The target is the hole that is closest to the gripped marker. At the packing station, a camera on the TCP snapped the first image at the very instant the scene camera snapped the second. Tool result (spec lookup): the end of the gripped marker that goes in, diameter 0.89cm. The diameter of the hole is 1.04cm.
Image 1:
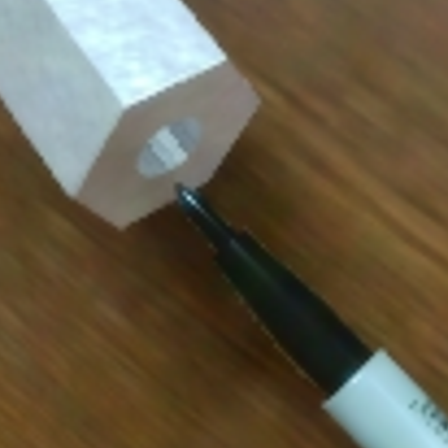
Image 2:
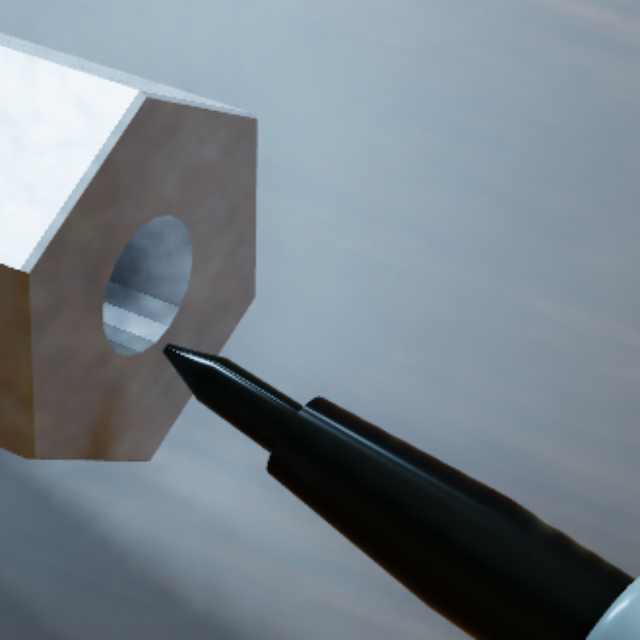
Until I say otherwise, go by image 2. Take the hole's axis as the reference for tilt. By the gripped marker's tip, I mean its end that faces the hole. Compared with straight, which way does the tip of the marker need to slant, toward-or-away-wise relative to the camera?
Away from the camera
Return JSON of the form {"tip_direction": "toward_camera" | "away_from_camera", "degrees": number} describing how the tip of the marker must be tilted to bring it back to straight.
{"tip_direction": "away_from_camera", "degrees": 12}
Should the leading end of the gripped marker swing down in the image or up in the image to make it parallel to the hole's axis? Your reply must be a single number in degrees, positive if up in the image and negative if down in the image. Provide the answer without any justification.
-12
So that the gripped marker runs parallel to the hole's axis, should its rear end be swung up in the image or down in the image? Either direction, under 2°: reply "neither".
up
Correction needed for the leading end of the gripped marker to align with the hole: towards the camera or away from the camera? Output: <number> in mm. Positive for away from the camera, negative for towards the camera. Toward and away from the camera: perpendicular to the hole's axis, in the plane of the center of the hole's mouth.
0
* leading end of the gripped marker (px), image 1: (176, 184)
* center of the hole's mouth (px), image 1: (170, 147)
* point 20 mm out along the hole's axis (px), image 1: (255, 255)
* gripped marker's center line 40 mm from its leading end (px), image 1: (377, 404)
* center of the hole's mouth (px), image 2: (148, 285)
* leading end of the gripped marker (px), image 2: (166, 348)
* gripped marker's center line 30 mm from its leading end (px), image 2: (532, 595)
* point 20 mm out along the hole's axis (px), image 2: (393, 377)
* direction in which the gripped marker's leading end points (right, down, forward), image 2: [-0.72, -0.53, 0.45]
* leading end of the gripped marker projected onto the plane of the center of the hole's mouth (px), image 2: (126, 332)
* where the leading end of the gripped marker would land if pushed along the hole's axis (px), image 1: (162, 166)
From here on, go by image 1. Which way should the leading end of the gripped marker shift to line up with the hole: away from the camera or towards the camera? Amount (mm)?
towards, 3 mm
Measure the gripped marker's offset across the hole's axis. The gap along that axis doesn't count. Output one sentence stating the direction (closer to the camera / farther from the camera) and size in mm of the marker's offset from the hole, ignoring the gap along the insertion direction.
The marker is 3 mm farther from the camera.
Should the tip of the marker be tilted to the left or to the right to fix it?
The tip should be tilted to the right.
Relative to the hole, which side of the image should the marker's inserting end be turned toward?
Right
